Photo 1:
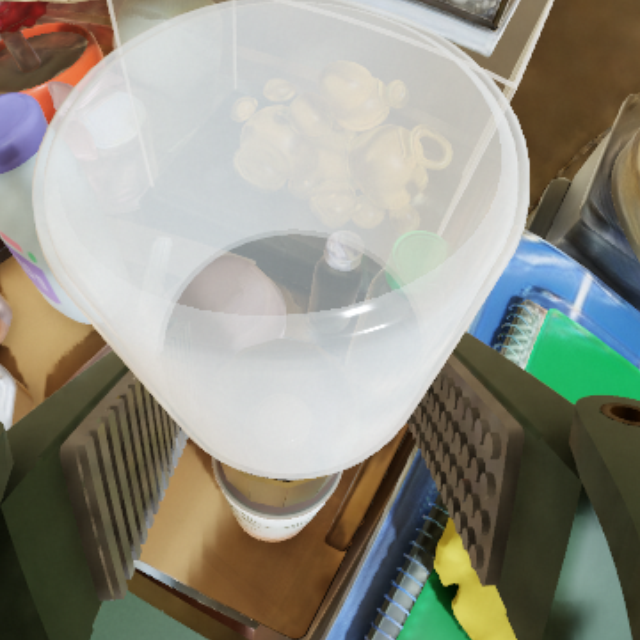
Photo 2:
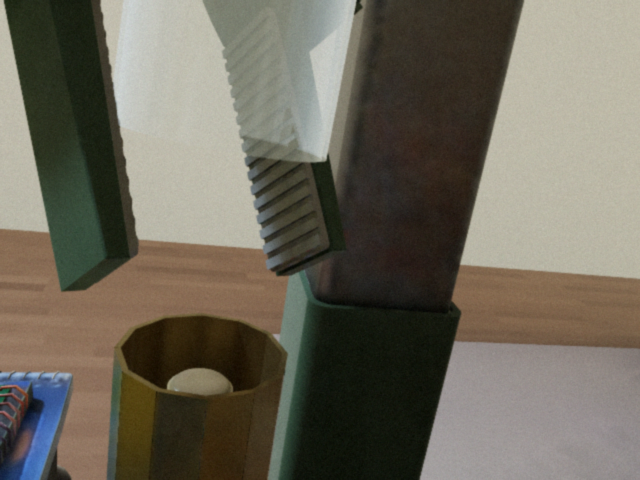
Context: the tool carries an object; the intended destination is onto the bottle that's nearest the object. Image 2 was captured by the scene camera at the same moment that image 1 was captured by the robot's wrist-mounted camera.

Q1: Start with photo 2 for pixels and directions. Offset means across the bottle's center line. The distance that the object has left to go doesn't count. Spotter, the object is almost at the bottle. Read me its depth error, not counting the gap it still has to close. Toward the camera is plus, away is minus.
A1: -3 mm

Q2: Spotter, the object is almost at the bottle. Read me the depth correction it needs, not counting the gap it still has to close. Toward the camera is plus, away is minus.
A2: +3 mm

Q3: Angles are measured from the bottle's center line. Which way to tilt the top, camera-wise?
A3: Toward the camera.

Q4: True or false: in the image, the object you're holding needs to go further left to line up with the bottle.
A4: False

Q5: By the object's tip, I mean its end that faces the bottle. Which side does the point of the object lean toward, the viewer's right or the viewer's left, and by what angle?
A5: The viewer's left, 3°

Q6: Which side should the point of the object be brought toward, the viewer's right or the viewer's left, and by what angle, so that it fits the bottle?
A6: The viewer's right, 3°

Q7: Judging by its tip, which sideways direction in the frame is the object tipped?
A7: Left
